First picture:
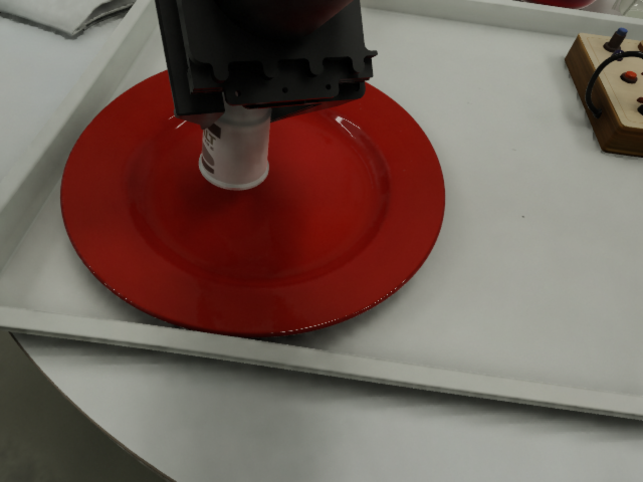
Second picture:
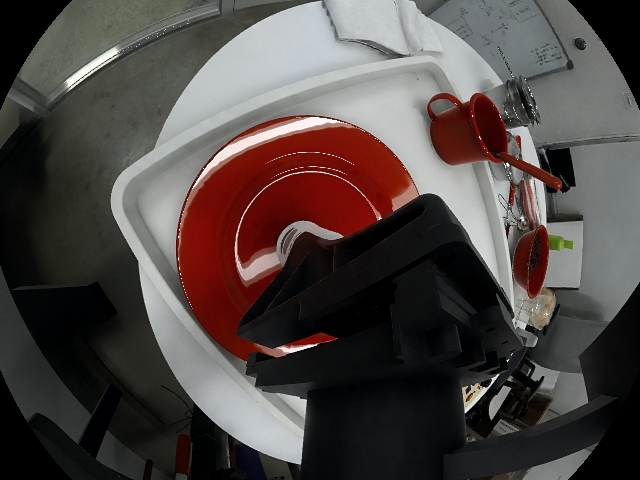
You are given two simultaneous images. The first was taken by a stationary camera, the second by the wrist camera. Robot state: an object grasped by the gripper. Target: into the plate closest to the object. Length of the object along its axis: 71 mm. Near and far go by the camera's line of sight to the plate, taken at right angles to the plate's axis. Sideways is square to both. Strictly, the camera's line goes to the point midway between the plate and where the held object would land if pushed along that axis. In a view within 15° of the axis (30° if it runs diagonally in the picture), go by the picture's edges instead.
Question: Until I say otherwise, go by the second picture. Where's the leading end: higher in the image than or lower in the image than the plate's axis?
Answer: Higher
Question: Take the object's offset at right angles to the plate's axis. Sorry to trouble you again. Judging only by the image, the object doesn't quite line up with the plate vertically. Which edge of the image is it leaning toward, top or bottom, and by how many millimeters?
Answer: Top, 2.9 mm
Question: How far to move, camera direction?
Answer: 21.1 mm away from the camera.
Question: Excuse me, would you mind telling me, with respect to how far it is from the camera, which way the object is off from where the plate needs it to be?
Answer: Too near the camera
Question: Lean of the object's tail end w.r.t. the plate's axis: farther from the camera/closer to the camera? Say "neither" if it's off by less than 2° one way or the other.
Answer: Farther
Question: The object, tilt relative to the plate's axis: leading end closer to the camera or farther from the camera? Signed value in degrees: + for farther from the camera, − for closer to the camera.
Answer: -7
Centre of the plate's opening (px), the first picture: [265, 169]
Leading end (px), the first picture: [234, 166]
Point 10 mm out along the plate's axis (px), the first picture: [265, 159]
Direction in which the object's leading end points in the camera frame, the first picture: [-0.20, 0.62, 0.76]
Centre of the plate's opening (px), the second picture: [318, 258]
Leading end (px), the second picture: [302, 247]
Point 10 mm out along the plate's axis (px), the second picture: [322, 260]
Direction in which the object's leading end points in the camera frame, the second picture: [-0.42, -0.15, 0.89]
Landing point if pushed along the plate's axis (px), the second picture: [299, 246]
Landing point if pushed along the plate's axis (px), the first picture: [235, 175]
